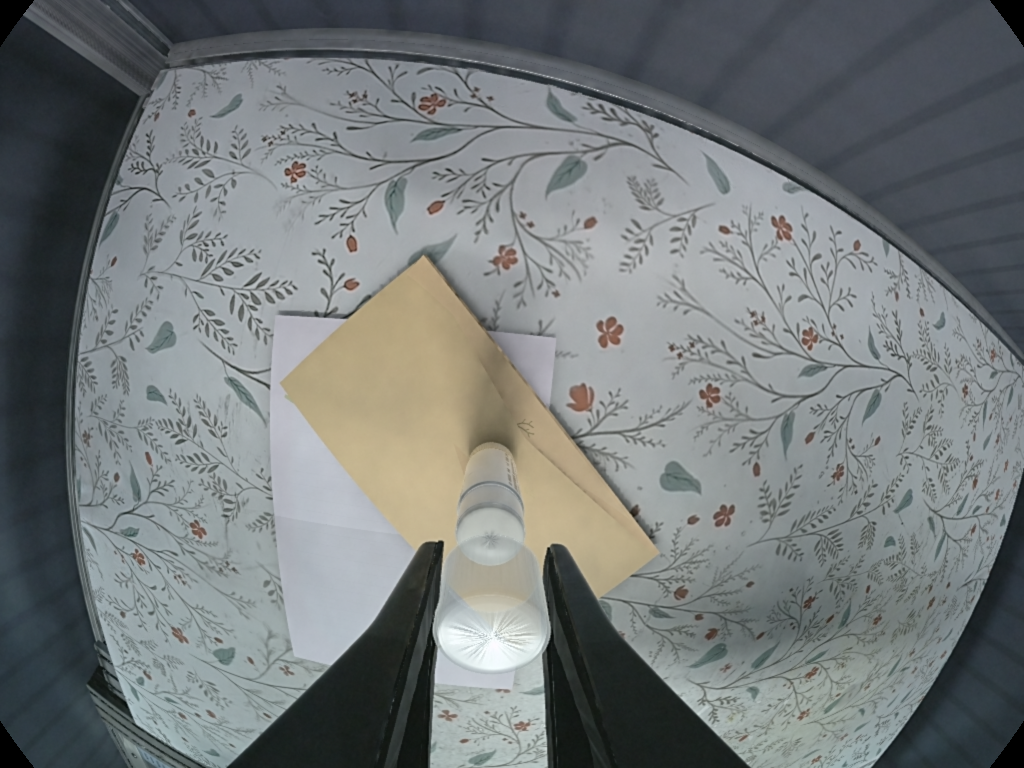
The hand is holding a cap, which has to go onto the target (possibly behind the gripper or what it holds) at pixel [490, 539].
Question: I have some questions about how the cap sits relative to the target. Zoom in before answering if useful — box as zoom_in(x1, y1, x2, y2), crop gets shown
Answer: zoom_in(390, 460, 580, 650)
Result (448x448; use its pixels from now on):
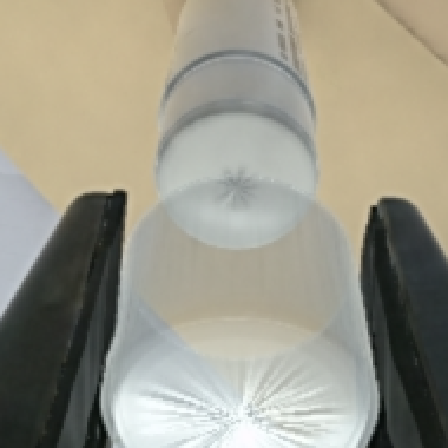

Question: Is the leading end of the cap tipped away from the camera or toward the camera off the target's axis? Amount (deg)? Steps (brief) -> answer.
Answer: If it were straight, the cap would be seen about 31° from end-on
It's seen about 33° from end-on
Its back end leans 33 - 31 = 2° away from the camera, so its leading end points toward the camera
Answer: Toward, 2 deg

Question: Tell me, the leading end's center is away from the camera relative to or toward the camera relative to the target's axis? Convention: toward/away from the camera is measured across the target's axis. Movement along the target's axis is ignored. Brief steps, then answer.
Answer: Leading end at (239, 273), target at (236, 187)
Gap along the axis ≈ 27.3 mm
Pushed straight on, it lands at (239, 173)
Its miss has a component of 13.5 px toward the camera
Scale that way ≈ 6.46 px/mm
Offset = 13.5 / 6.46 = 2.1 mm
Answer: Toward
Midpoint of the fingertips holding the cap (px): (241, 244)
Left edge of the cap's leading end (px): (123, 270)
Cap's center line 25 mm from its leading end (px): (239, 417)
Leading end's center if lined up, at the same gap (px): (235, 289)
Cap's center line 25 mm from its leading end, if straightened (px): (239, 409)
